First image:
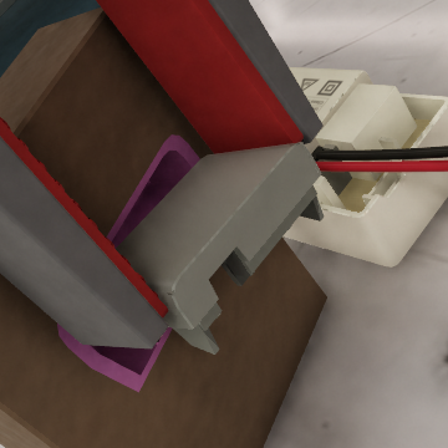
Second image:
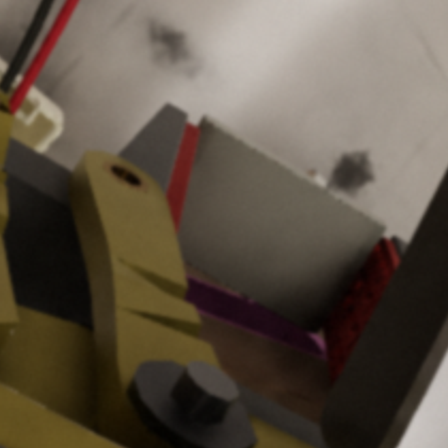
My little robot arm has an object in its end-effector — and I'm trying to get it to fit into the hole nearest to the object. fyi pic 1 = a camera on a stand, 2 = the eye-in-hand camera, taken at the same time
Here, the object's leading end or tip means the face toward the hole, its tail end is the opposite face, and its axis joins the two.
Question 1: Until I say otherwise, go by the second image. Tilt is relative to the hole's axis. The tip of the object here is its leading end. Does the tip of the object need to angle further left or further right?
Further right
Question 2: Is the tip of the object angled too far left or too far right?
Too far left
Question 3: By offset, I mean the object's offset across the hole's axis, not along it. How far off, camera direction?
3 mm too close to the camera.
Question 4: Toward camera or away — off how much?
3 mm toward the camera.
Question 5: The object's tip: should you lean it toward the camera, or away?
toward
